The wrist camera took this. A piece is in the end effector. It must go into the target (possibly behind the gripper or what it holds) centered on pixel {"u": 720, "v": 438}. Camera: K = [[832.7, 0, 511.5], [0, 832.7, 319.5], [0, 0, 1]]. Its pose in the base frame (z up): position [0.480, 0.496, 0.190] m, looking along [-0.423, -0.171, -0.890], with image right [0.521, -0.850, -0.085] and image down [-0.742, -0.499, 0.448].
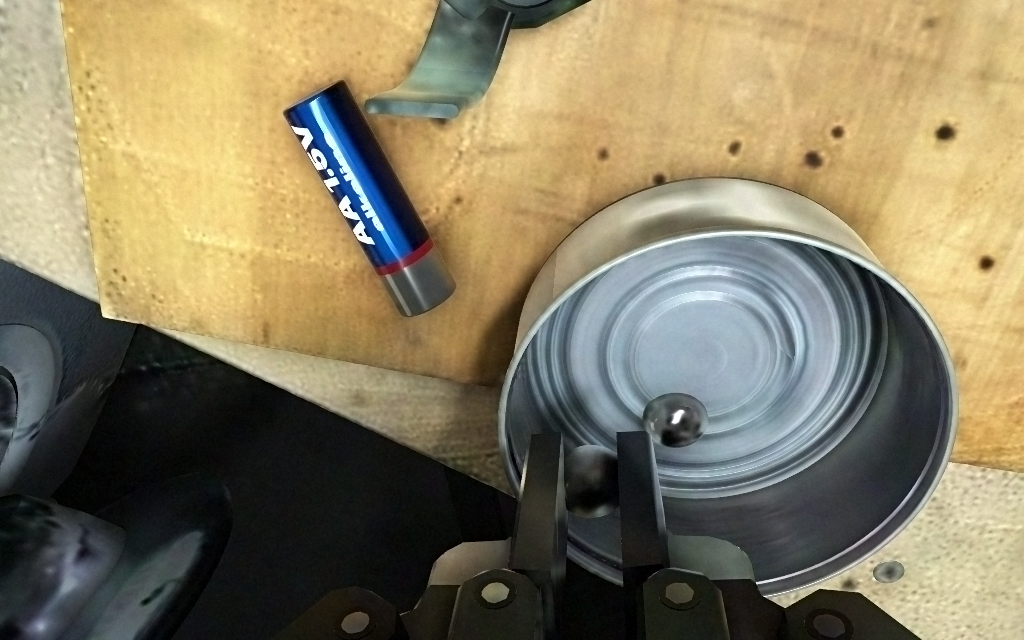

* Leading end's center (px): (590, 478)
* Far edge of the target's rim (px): (732, 599)
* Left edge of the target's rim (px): (506, 457)
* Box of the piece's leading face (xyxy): [553, 443, 628, 512]
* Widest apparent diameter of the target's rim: 447 px
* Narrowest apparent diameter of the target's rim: 364 px
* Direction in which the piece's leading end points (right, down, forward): [0.10, -0.27, 0.96]
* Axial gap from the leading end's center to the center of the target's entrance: 5.6 mm
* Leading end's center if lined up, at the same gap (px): (724, 455)
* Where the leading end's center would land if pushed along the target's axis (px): (590, 461)
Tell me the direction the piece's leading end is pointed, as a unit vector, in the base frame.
[-0.15, -0.12, -0.98]
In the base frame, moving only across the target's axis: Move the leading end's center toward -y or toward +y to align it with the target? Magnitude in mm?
-y, 17.3 mm
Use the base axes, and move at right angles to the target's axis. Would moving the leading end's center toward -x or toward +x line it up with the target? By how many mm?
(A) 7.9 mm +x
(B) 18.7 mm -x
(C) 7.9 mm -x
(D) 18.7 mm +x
D
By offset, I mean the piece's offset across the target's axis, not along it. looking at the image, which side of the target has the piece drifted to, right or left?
left
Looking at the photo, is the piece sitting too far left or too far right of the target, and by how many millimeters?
Too far left, 25.3 mm
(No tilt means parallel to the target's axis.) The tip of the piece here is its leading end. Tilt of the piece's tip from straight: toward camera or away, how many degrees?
Away, 11°
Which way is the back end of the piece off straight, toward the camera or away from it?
Toward the camera, by 11°.
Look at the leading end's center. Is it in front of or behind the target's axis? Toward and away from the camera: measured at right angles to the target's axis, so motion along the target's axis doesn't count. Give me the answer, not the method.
Behind
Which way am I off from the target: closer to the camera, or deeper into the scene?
Deeper into the scene.
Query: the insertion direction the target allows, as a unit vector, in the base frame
[0.00, 0.00, -1.00]
